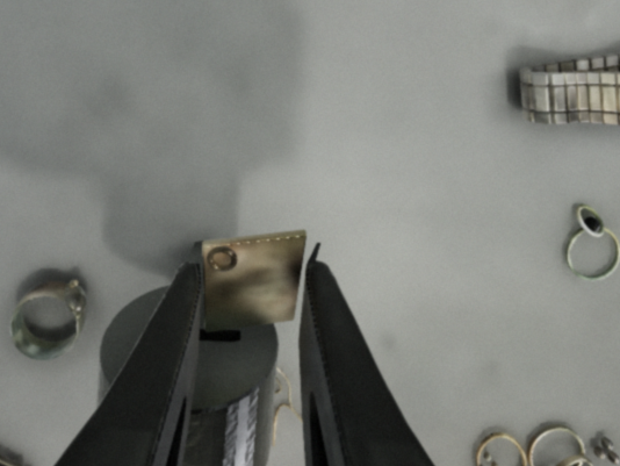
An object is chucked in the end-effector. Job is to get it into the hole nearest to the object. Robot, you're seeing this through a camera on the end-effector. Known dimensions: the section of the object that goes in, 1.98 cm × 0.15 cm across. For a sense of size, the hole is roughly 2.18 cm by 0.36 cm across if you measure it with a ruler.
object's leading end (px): x=250, y=324
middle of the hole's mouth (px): x=192, y=334
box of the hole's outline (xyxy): [141, 327, 240, 341]
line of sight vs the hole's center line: 53°
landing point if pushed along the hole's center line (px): x=247, y=357
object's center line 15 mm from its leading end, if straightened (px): x=255, y=255
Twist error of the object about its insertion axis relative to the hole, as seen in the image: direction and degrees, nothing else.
counterclockwise 7°
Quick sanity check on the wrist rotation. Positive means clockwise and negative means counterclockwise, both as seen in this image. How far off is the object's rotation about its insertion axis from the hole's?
-7°
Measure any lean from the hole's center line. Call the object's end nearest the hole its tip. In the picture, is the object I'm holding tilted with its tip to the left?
No
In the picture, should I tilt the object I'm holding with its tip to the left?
Yes
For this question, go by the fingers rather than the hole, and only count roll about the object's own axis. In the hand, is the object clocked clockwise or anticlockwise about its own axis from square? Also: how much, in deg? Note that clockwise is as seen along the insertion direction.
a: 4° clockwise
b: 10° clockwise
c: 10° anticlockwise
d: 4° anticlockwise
c
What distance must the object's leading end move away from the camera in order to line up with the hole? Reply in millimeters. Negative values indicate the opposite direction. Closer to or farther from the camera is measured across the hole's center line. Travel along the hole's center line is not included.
6.2
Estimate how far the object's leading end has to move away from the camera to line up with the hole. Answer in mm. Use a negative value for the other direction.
6.2
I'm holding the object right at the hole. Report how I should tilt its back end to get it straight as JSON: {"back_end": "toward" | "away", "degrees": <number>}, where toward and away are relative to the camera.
{"back_end": "away", "degrees": 28}
